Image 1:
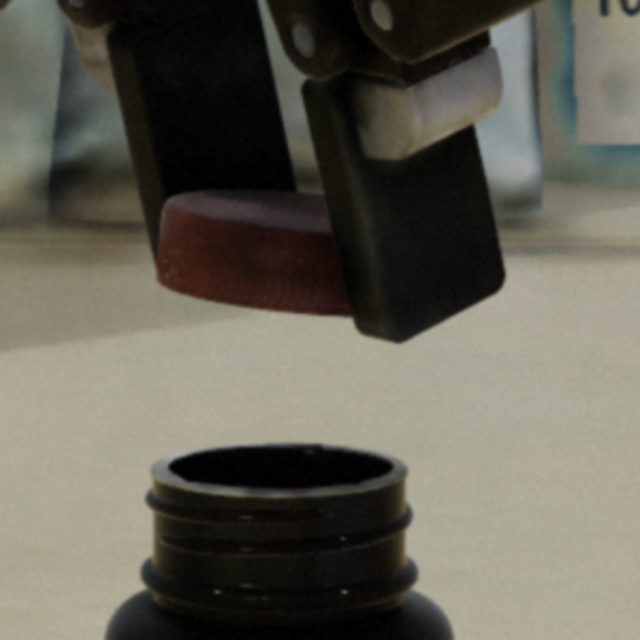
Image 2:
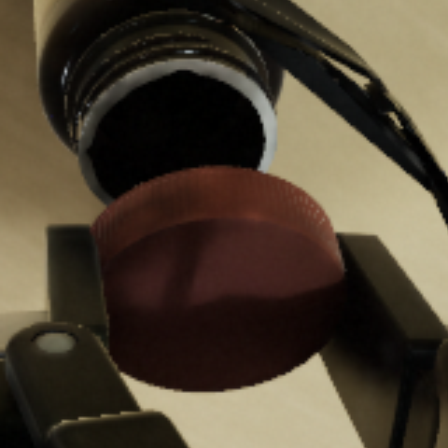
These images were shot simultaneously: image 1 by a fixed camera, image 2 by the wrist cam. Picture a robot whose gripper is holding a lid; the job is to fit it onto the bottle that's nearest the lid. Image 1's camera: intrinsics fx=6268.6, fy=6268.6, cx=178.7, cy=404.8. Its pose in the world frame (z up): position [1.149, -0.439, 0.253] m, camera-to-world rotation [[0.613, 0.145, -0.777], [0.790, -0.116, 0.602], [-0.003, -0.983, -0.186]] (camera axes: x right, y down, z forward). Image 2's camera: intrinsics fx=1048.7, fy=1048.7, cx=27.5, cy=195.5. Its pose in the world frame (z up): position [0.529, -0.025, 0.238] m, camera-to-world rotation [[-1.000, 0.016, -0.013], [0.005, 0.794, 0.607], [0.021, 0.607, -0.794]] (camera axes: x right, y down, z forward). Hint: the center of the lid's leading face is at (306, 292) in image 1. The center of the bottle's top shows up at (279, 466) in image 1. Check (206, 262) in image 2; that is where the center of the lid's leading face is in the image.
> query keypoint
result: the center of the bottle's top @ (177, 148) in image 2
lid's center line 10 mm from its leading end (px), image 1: (313, 219)
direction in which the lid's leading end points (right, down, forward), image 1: [-0.08, 0.98, 0.16]
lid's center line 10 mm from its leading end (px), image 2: (213, 309)
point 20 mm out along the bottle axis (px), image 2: (194, 220)
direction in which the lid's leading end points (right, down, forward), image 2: [0.02, -0.67, 0.74]
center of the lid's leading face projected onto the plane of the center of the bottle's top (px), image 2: (186, 177)
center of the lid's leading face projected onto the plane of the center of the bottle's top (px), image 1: (306, 458)
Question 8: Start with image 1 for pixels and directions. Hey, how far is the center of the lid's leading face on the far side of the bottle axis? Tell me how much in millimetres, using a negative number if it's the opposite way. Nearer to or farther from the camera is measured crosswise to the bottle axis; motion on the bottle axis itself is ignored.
+5.6
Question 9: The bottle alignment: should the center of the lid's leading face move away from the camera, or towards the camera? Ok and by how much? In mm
5.6 mm towards
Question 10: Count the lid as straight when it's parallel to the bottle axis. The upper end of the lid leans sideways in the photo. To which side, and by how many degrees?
Right, 5°
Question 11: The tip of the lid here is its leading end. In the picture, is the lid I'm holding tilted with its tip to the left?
Yes
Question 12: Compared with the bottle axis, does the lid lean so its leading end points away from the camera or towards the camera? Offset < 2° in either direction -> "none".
none
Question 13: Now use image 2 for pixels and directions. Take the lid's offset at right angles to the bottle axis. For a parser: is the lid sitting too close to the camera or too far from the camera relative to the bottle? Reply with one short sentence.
It is too far from the camera.
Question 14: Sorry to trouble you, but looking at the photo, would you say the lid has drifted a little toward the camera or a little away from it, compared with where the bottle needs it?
away
